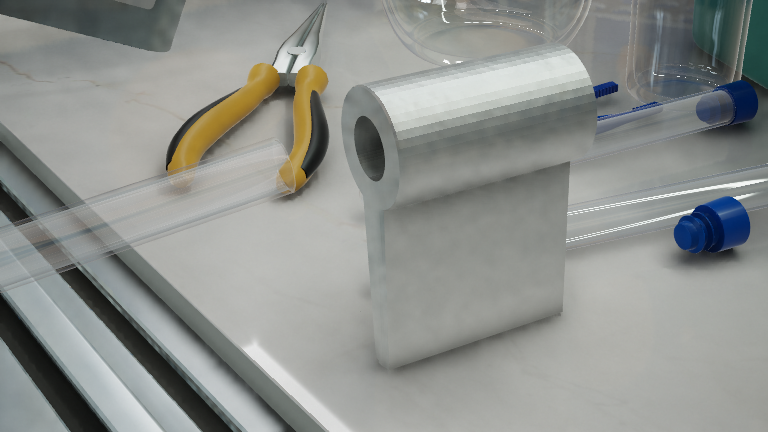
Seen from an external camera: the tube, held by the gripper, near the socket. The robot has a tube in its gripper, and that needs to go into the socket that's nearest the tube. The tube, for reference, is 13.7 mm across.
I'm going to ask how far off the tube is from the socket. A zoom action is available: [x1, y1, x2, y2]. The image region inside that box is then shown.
[70, 0, 500, 430]
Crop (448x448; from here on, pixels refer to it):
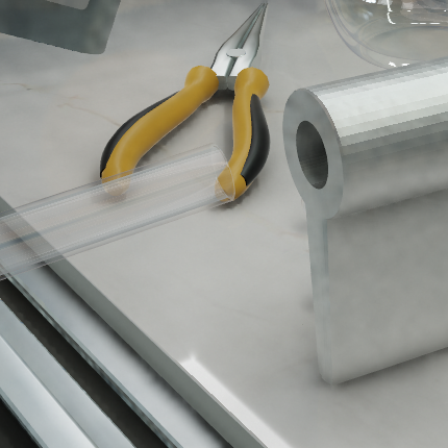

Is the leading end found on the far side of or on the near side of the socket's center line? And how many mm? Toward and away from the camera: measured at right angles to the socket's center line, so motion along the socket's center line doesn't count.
far side, 5.2 mm

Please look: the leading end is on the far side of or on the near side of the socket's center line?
far side

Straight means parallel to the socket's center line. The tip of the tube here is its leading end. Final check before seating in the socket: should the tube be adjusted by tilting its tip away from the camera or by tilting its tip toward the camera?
It should be adjusted by tilting its tip 4° away from the camera.

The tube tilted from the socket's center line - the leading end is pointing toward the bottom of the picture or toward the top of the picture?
up

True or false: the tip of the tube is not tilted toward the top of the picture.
False

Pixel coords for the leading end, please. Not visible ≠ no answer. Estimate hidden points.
(222, 171)

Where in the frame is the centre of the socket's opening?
(311, 155)

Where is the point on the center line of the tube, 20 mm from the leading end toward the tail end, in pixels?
(138, 200)

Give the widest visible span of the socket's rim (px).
70 px

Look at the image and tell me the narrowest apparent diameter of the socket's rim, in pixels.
28 px

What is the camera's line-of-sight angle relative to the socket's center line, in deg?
66 degrees

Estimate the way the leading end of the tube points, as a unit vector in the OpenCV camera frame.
[0.89, -0.32, 0.33]

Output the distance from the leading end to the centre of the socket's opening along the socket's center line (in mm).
19.8 mm

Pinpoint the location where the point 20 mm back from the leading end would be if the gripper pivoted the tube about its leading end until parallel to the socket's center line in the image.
(137, 192)

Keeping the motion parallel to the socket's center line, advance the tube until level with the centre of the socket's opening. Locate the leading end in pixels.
(301, 152)
